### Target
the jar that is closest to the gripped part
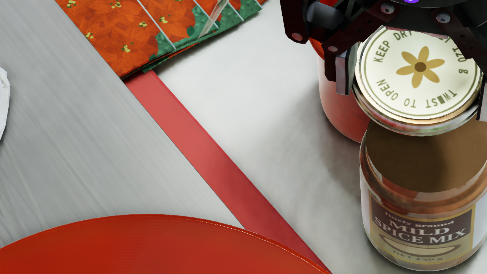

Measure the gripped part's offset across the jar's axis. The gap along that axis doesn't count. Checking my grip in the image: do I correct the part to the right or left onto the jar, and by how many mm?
Right, 4.9 mm
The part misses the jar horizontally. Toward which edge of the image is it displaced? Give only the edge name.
left
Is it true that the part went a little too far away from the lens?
Yes
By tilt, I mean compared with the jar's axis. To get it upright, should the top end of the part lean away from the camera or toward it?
away
